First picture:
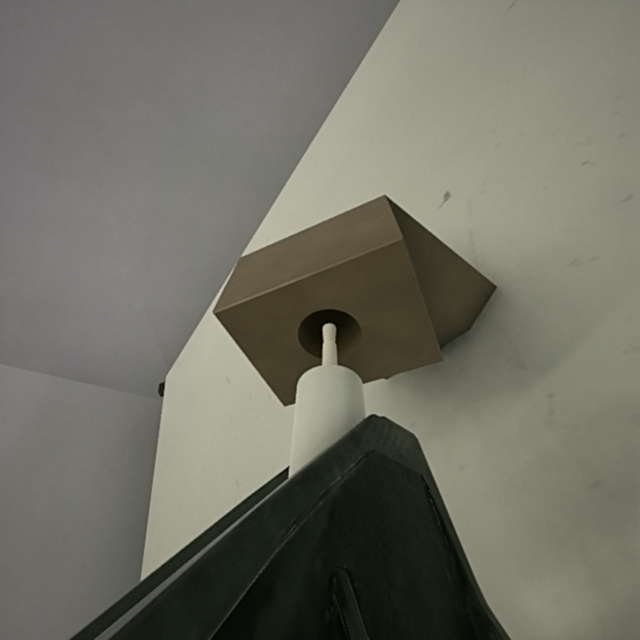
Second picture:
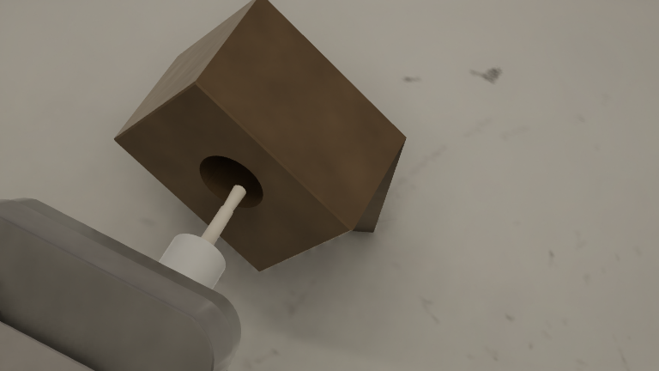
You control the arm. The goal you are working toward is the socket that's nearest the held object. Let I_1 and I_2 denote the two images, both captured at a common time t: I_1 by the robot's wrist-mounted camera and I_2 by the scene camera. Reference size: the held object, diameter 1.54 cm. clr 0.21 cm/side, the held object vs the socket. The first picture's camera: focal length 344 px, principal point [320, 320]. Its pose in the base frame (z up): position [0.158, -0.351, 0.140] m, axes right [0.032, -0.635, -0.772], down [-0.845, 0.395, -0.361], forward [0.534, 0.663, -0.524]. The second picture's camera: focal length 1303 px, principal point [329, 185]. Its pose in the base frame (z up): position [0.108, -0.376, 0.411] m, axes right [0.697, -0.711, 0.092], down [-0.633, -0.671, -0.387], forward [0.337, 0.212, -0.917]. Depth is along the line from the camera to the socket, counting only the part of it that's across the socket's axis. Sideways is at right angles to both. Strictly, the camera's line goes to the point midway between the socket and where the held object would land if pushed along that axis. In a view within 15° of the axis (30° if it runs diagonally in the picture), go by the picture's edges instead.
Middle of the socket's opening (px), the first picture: [329, 335]
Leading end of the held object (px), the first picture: [329, 326]
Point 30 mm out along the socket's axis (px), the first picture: [328, 414]
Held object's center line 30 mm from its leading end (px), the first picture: [330, 406]
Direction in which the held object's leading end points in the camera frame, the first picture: [0.01, -0.57, 0.82]
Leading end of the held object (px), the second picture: [241, 187]
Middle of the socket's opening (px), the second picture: [231, 182]
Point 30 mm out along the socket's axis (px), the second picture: [177, 261]
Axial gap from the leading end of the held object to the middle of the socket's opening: 2 mm
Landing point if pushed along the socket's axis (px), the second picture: [245, 181]
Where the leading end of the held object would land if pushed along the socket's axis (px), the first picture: [329, 322]
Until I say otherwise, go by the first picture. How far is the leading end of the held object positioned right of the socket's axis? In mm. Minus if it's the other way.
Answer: 0
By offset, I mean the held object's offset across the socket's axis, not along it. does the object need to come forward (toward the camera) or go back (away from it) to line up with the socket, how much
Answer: back, 5 mm
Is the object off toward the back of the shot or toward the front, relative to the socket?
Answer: Toward the front
